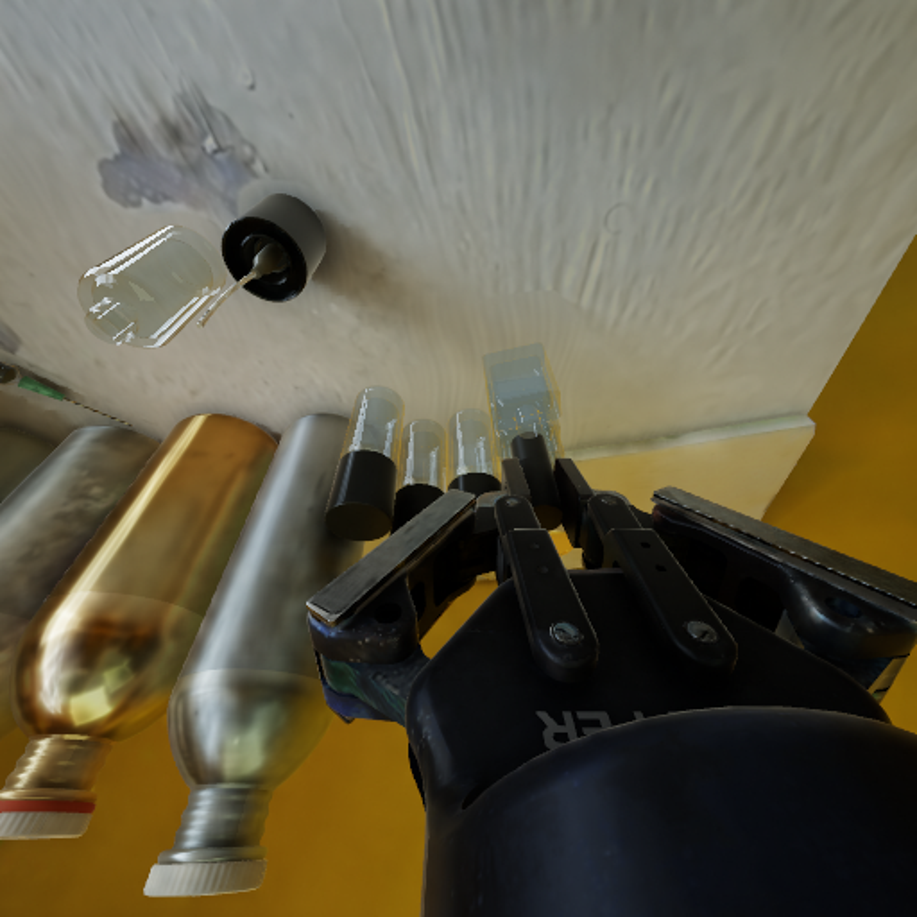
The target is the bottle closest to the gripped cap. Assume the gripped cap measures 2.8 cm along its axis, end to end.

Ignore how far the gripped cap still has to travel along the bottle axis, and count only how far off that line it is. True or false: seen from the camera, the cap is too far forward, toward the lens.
False
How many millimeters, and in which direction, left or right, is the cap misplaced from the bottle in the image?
3.5 mm, left
